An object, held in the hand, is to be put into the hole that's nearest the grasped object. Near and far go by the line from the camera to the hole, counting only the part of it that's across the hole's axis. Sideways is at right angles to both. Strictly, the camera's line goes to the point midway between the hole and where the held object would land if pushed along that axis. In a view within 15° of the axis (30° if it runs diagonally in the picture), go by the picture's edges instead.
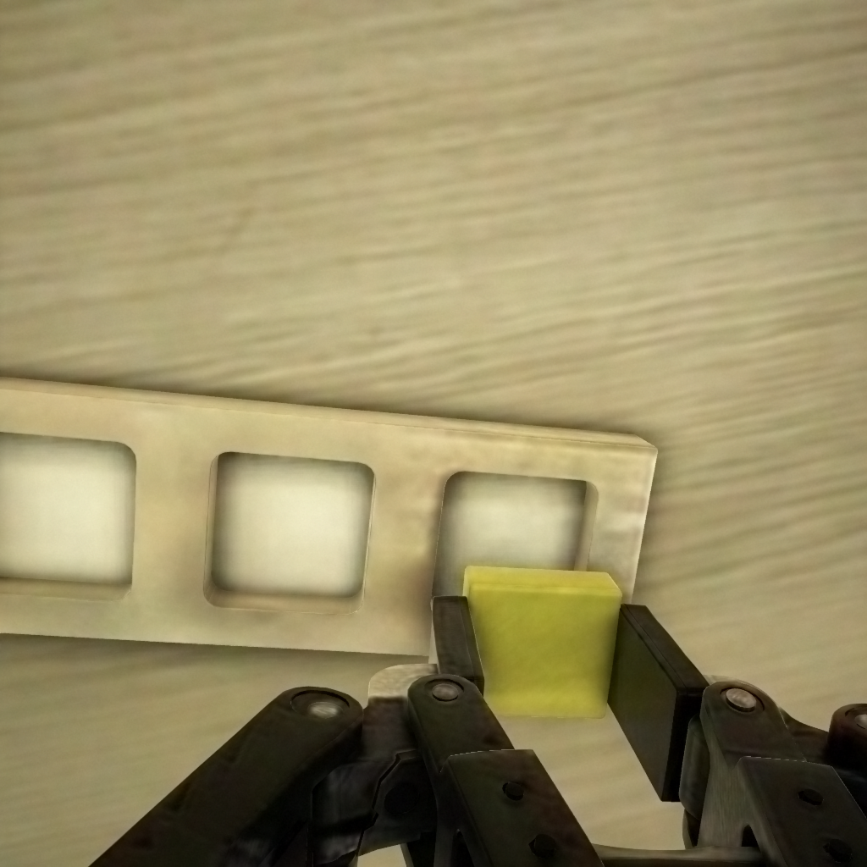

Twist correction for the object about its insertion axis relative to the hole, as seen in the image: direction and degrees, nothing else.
clockwise 2°
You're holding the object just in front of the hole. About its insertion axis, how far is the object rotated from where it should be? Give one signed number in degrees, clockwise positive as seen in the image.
-2°
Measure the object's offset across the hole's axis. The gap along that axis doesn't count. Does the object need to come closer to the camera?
Yes.
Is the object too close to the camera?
No.
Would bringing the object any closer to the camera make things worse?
No
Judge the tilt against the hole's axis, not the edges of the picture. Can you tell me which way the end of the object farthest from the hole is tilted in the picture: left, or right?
Left
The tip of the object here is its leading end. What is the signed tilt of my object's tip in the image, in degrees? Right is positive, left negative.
2°
